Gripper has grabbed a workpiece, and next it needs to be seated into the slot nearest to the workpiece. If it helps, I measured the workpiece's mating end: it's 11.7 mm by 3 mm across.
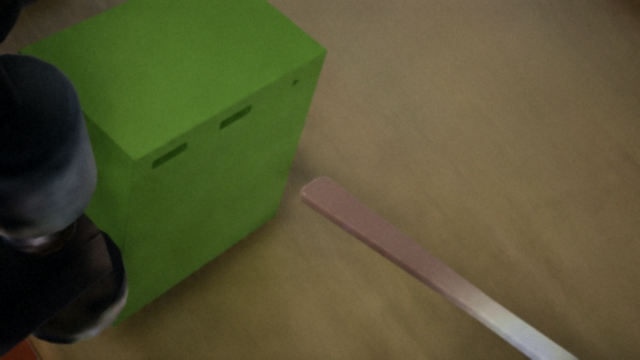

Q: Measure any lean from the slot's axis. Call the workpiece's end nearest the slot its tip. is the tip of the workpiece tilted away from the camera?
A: yes
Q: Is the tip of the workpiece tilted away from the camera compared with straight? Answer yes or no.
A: yes
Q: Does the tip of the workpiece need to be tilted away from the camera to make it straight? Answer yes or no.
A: no
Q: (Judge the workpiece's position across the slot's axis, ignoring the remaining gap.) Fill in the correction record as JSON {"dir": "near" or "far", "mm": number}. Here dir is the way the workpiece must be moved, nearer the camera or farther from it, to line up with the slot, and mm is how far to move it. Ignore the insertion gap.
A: {"dir": "near", "mm": 3.3}
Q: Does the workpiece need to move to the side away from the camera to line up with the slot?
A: No
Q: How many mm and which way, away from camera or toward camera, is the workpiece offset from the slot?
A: 3.3 mm away from the camera.
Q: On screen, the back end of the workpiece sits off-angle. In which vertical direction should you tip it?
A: Down
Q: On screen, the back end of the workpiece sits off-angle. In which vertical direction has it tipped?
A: Up
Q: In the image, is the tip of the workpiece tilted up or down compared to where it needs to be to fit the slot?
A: down
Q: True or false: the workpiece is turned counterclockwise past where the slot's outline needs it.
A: False
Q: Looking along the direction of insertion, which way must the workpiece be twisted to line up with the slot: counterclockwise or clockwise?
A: counterclockwise
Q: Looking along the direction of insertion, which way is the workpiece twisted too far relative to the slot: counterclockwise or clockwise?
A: clockwise
